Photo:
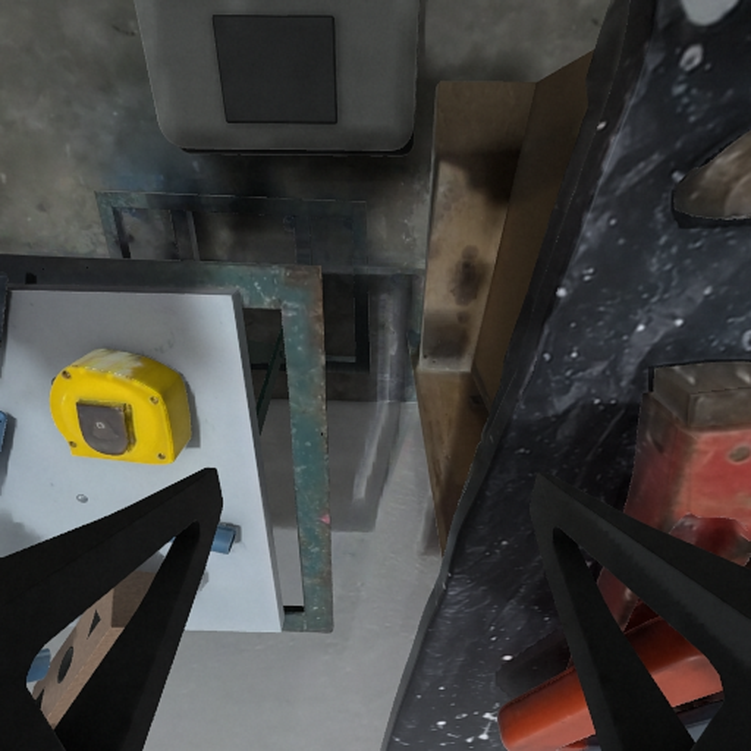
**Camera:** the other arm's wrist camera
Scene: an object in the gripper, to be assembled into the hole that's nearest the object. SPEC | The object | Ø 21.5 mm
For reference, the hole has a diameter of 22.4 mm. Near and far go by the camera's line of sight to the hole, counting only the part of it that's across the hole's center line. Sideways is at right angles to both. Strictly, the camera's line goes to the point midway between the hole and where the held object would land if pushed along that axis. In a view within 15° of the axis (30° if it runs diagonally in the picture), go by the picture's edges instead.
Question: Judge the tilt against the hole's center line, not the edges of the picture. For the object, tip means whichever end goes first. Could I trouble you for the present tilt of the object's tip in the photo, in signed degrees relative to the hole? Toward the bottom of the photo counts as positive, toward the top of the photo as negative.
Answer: -11°
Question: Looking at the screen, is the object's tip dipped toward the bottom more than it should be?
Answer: No
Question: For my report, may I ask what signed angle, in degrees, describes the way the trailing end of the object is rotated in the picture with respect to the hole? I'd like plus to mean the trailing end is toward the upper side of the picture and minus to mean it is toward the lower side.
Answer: -11°
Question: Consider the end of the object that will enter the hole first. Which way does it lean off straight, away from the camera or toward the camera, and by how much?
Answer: Away from the camera, 5°
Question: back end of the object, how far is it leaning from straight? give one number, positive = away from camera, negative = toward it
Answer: -5°
